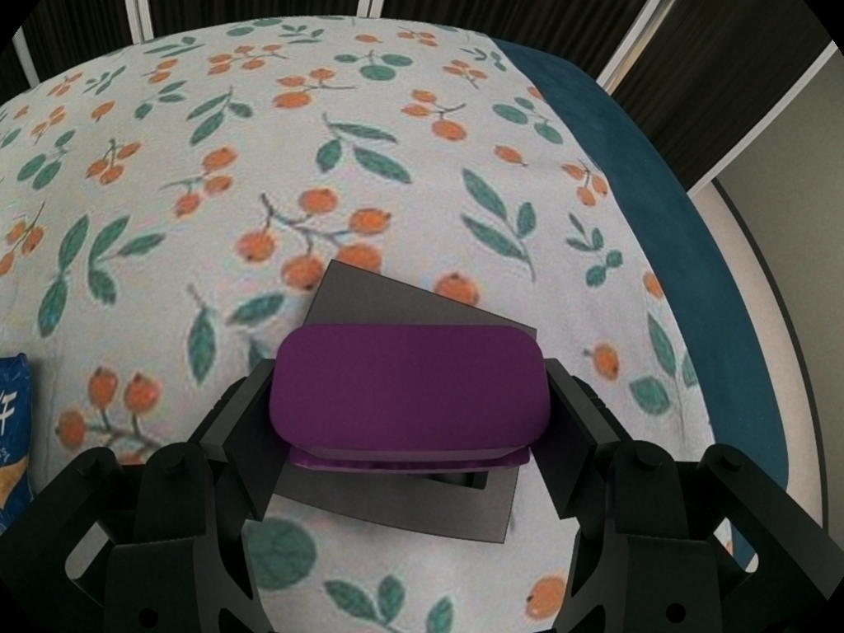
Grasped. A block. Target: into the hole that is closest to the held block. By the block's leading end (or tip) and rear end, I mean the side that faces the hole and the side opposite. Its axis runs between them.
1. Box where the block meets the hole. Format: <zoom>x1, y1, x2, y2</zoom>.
<zoom>240, 200, 600, 560</zoom>
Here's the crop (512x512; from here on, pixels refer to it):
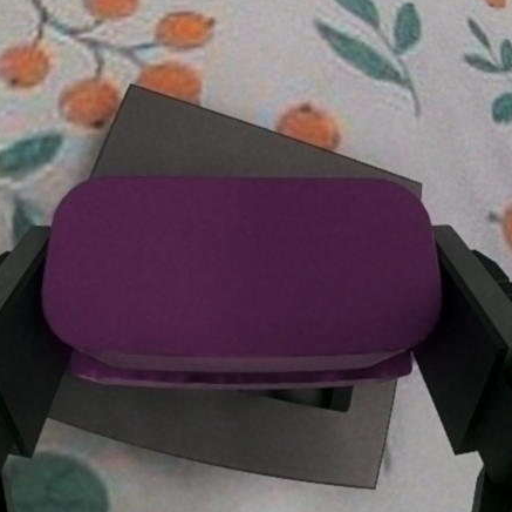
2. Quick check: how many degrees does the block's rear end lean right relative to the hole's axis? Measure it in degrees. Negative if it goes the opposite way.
-12
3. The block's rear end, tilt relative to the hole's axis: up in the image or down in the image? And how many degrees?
up, 5°
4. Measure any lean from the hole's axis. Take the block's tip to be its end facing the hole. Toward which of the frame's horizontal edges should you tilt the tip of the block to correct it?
Toward the top edge
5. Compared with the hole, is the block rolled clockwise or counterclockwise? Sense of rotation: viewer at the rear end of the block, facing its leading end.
counterclockwise
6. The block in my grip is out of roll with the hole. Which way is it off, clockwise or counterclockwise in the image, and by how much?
Counterclockwise, by 14°.
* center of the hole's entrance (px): x=240, y=319
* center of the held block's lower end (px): x=240, y=318
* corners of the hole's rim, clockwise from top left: x=131, y=214, x=371, y=287, x=348, y=413, x=88, y=346
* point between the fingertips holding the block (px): x=241, y=276
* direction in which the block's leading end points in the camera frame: [-0.04, 0.49, 0.87]
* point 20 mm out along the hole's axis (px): x=260, y=309
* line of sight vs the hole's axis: 13°
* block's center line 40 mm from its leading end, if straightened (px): x=298, y=289
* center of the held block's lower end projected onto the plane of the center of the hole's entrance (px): x=232, y=322
